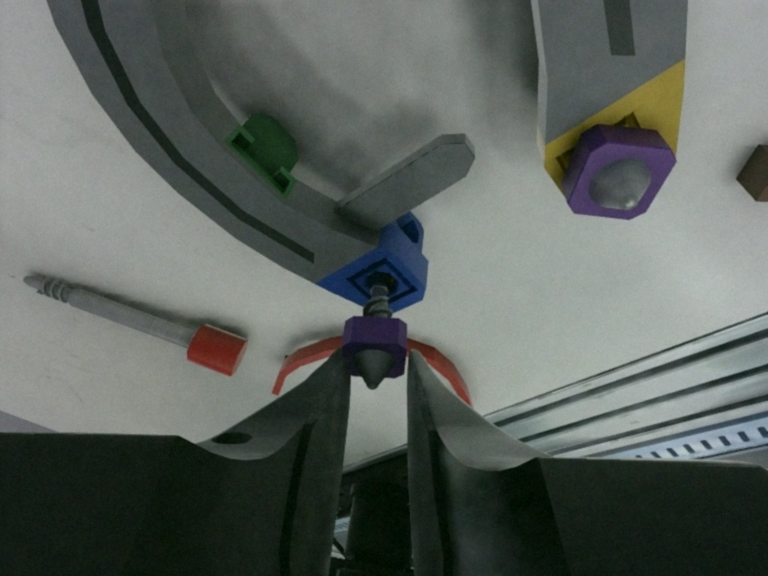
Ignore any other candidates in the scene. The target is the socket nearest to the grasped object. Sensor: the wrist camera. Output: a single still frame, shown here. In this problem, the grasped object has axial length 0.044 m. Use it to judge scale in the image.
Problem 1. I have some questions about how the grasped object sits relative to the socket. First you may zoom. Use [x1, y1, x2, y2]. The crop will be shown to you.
[340, 250, 440, 350]
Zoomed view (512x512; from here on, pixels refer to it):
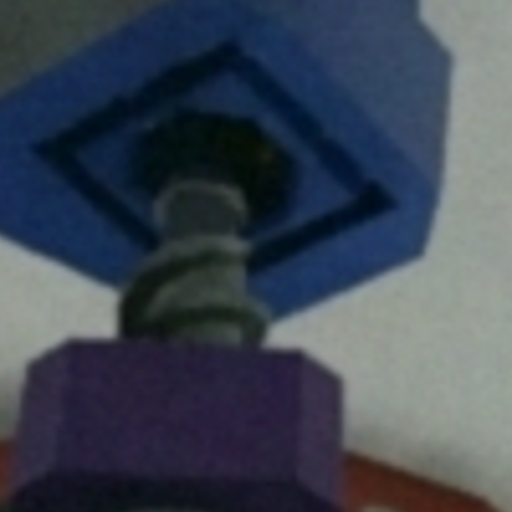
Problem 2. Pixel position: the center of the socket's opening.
(211, 177)
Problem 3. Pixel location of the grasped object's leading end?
(202, 185)
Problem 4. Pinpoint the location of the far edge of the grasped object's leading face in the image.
(197, 212)
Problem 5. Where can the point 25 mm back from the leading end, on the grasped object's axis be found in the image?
(182, 456)
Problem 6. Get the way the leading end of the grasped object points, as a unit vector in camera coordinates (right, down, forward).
[0.05, -0.74, 0.68]
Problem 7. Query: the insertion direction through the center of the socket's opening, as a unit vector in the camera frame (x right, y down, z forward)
[0.13, -0.70, 0.70]
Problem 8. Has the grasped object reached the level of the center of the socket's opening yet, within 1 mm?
Yes
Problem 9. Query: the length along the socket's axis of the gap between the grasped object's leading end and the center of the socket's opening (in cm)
0.05 cm
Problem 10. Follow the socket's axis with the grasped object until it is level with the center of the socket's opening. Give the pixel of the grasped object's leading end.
(203, 181)
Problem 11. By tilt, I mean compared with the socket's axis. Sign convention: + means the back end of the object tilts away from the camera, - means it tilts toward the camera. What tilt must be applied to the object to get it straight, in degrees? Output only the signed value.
-1.6
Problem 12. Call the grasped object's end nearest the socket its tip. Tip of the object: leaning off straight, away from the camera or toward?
Toward
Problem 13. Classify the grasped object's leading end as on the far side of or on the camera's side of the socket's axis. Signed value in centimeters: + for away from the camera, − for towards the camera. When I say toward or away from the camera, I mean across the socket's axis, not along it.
0.06
